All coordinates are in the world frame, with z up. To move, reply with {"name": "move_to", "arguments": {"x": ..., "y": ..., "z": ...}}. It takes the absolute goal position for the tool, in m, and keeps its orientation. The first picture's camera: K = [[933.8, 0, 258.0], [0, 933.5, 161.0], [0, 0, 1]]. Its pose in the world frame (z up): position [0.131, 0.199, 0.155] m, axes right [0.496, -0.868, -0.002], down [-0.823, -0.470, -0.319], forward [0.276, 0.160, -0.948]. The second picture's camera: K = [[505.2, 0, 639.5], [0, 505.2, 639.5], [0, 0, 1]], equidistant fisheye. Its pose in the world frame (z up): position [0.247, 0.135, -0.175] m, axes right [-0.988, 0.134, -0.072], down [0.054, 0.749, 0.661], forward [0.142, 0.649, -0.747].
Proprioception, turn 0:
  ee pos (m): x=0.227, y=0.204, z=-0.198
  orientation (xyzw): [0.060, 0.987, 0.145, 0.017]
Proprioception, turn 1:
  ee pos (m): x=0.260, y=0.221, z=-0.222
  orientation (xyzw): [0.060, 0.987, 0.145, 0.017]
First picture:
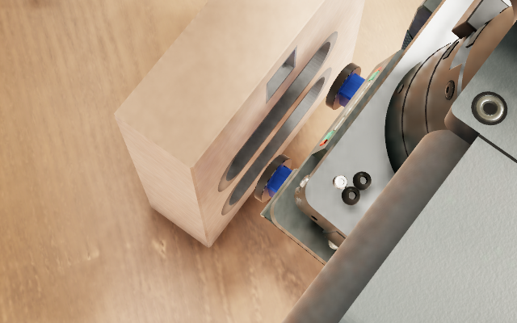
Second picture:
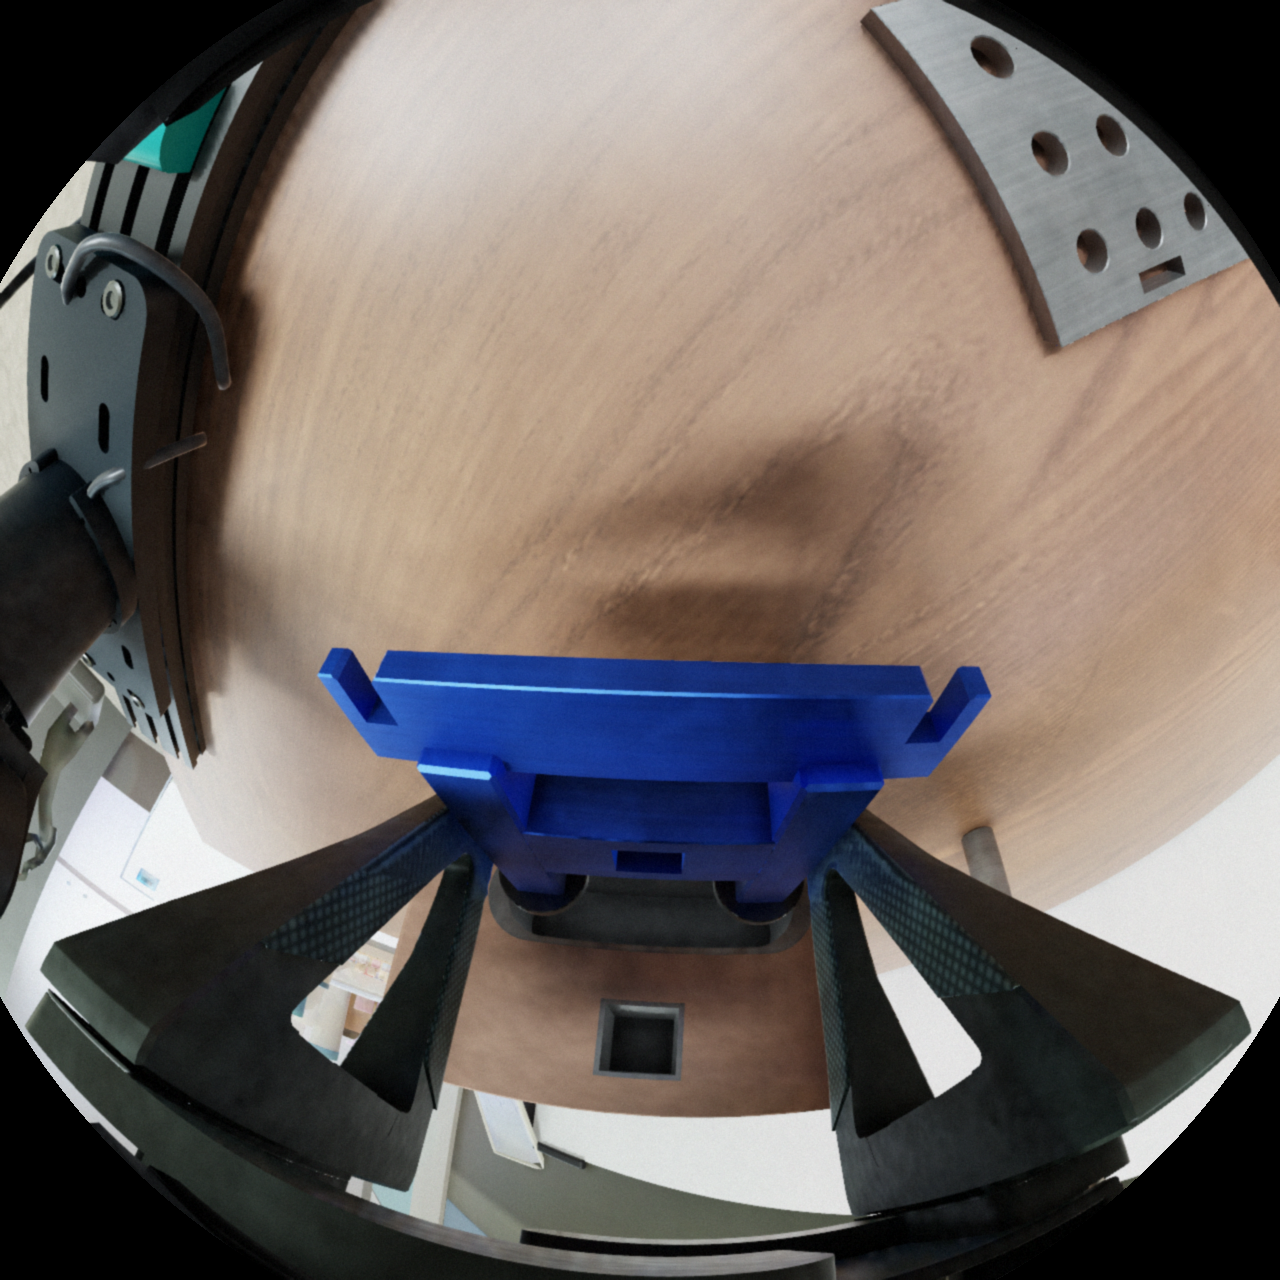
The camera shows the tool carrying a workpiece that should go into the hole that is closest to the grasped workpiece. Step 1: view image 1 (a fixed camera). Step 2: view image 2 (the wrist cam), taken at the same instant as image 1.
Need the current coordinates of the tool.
x=0.260, y=0.221, z=-0.222

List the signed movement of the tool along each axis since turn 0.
x=0.033, y=0.017, z=-0.024

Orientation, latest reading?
[0.060, 0.987, 0.145, 0.017]

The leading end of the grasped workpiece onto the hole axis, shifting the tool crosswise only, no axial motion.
{"name": "move_to", "arguments": {"x": 0.260, "y": 0.221, "z": -0.221}}
